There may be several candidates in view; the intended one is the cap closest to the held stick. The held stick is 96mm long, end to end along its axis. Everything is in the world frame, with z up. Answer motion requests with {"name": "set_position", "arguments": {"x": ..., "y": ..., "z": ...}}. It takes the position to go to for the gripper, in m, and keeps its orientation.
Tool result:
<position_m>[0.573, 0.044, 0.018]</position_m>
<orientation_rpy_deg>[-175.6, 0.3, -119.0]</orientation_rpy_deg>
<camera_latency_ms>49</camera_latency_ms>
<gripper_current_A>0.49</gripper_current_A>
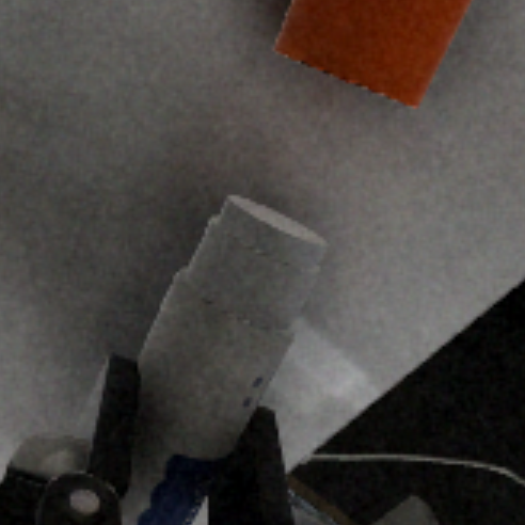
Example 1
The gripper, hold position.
{"name": "set_position", "arguments": {"x": 0.573, "y": 0.044, "z": 0.018}}
